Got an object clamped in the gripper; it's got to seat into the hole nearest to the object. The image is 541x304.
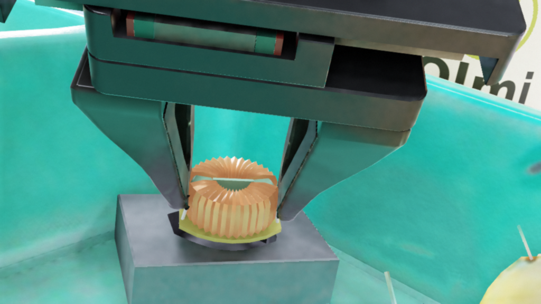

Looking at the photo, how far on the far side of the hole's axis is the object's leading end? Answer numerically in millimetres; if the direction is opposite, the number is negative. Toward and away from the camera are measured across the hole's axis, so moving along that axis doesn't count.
-2
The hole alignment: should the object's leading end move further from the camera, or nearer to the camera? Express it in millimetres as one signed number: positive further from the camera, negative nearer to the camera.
2
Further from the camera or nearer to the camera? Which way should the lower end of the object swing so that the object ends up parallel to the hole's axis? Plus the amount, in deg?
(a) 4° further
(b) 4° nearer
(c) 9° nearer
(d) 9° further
c
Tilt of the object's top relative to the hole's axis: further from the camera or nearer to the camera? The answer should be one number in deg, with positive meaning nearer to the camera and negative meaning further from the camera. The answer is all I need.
9
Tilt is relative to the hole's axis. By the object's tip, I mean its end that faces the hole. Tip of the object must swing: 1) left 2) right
1
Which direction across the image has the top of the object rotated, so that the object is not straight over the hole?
Left
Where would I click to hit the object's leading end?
[227, 217]
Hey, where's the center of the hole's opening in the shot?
[224, 226]
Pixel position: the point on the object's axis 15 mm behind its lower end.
[232, 179]
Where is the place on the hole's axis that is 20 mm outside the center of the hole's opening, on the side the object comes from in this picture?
[232, 171]
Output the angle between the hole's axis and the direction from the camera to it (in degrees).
62°
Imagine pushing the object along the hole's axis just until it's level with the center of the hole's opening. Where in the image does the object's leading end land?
[226, 229]
